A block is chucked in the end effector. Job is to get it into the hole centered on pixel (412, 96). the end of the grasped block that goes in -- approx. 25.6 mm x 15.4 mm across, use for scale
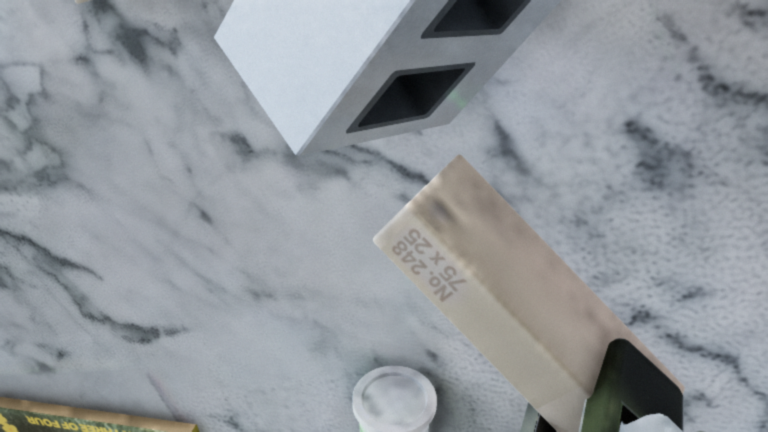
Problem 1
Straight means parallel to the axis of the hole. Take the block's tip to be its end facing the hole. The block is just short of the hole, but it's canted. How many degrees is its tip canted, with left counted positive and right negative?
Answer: +8°
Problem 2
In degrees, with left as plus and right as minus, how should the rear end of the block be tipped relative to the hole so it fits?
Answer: +8°
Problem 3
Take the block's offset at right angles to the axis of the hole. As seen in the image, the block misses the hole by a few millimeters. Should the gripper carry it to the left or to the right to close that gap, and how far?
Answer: To the right, 13 mm
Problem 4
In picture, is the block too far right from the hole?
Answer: No
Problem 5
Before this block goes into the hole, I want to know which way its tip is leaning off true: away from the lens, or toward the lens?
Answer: Toward the lens
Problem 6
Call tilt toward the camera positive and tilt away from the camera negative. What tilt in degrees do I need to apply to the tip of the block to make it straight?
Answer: -15°
